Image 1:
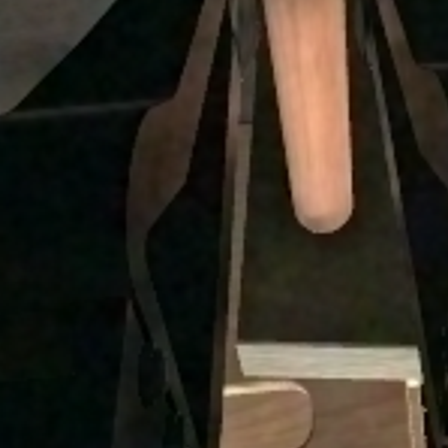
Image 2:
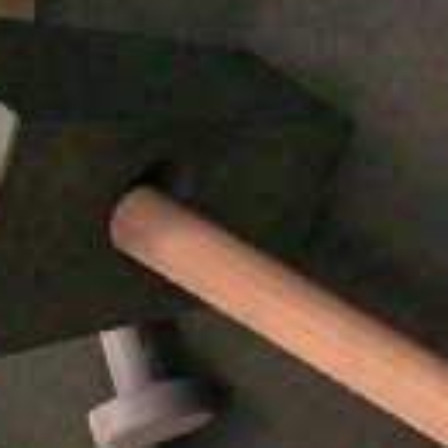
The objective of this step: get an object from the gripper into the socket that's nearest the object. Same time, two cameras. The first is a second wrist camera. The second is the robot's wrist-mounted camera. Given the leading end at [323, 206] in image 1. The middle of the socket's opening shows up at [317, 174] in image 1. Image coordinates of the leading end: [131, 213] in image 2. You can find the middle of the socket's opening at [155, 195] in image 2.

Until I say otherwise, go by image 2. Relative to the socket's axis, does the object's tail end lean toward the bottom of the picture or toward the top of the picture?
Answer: Up
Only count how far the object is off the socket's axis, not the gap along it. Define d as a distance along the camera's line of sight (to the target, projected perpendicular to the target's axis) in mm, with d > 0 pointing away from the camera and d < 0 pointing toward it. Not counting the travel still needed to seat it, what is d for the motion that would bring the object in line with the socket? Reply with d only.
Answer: 6.7
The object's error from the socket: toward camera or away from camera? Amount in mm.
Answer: Toward camera, 6.7 mm.
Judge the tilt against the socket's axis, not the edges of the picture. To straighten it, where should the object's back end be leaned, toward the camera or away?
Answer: It should be leaned toward the camera.
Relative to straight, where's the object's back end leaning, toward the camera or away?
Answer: It's leaning away from the camera.
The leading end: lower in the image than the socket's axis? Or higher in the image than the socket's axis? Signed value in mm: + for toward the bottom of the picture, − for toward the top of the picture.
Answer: 5.6
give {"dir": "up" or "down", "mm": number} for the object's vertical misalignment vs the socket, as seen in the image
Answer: {"dir": "down", "mm": 5.6}
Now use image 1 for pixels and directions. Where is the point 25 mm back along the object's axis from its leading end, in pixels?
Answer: [318, 155]
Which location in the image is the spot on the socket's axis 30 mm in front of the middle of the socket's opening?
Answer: [320, 125]
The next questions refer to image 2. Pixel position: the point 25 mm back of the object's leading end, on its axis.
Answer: [238, 276]
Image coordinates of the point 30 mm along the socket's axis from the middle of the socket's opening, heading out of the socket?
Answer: [265, 280]
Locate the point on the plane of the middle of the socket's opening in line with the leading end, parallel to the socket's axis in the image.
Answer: [121, 205]
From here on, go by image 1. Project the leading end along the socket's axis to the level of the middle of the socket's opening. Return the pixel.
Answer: [323, 210]
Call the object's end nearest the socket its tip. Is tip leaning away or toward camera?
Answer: toward
